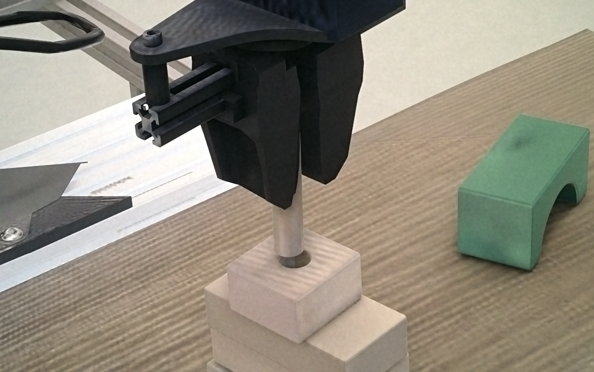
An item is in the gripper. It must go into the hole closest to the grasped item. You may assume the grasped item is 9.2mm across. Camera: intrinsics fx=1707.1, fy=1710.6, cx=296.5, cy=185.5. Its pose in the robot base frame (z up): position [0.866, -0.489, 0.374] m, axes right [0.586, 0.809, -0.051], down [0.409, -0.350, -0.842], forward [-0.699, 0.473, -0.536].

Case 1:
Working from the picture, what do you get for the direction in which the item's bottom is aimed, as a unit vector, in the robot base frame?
[-0.02, -0.01, -1.00]
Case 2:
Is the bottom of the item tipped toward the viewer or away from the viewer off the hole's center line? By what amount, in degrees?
1 degree away
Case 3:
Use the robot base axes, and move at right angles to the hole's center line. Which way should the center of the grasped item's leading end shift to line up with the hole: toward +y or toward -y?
+y
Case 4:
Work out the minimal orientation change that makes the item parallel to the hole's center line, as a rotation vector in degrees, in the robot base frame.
[0, -1, 0]
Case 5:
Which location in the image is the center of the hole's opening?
(294, 258)
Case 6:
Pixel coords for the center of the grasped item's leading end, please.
(289, 248)
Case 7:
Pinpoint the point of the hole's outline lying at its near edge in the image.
(295, 267)
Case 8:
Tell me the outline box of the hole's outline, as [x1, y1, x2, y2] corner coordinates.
[279, 249, 310, 267]
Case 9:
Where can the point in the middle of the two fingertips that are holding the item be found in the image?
(284, 180)
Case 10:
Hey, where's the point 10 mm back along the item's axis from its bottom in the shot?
(287, 221)
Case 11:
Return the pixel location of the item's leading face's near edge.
(289, 257)
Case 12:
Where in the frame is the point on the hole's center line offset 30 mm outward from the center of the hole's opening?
(289, 174)
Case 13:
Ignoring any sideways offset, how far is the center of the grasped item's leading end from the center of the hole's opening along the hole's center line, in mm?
3 mm
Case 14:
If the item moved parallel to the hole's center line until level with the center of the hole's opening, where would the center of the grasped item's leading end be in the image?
(289, 258)
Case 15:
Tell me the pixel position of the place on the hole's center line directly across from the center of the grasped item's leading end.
(294, 248)
